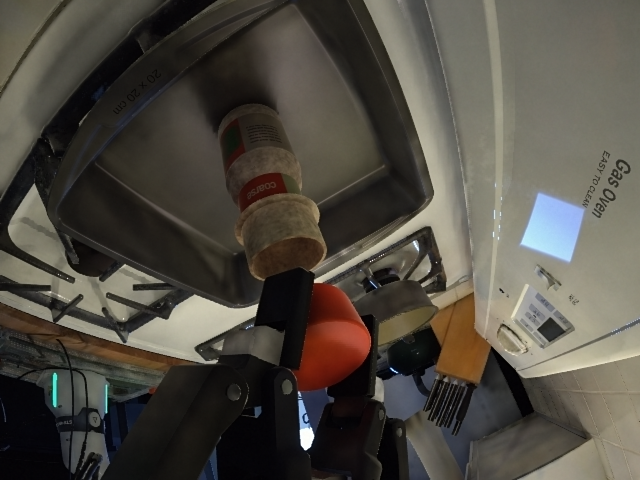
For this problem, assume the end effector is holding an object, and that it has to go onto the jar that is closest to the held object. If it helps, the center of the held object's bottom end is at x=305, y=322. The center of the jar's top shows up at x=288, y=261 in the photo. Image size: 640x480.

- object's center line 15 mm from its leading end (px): x=315, y=346
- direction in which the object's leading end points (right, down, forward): [-0.31, -0.48, 0.82]
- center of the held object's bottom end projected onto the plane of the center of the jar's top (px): x=287, y=263
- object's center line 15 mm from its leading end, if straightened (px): x=314, y=353
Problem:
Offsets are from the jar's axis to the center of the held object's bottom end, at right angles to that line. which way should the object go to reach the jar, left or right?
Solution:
right
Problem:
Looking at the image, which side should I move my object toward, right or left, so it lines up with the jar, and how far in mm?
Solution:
Right, 0.9 mm
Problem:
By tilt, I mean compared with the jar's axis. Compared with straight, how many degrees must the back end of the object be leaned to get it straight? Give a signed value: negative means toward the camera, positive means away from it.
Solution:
+24°
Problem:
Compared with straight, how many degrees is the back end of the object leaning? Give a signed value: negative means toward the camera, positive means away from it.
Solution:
-24°
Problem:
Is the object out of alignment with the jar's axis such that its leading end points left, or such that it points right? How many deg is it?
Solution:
4° left
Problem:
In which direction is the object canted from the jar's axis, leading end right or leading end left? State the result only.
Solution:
left
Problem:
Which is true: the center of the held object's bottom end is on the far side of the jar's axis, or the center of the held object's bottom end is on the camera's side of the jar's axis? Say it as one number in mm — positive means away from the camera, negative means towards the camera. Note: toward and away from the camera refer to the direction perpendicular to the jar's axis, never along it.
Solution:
2.2
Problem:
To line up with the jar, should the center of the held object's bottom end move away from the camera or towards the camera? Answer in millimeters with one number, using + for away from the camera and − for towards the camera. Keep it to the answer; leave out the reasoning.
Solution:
-2.2
